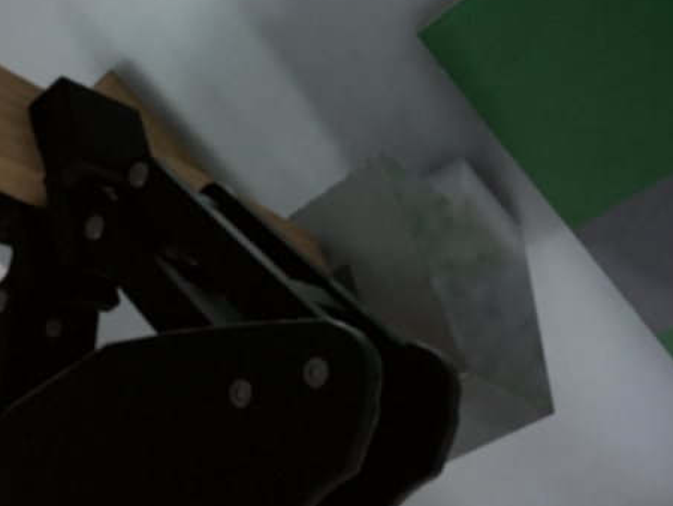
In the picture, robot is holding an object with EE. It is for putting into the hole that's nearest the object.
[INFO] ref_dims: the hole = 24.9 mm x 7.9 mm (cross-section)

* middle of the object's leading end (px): (318, 279)
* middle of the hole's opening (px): (349, 316)
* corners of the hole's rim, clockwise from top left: (321, 278), (348, 261), (380, 357), (350, 374)
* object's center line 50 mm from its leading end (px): (164, 205)
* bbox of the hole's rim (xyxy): [321, 261, 380, 374]
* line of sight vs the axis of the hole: 39°
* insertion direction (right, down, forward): [0.68, 0.34, 0.65]
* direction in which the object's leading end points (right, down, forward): [0.67, 0.32, 0.67]
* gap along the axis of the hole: 1 mm
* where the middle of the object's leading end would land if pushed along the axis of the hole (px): (321, 280)
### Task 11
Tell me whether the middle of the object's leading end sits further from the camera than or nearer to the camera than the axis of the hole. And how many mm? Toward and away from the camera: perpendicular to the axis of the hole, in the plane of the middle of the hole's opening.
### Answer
further, 12 mm
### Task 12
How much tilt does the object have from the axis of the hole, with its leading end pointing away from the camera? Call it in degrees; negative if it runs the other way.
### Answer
1
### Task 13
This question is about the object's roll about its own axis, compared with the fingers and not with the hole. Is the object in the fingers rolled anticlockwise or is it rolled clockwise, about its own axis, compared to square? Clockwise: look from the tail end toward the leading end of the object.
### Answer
anticlockwise
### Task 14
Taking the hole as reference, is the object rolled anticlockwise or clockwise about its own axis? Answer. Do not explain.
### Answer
anticlockwise
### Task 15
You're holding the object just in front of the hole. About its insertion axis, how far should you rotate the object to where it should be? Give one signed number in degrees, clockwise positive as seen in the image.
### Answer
+6°
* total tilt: 1°
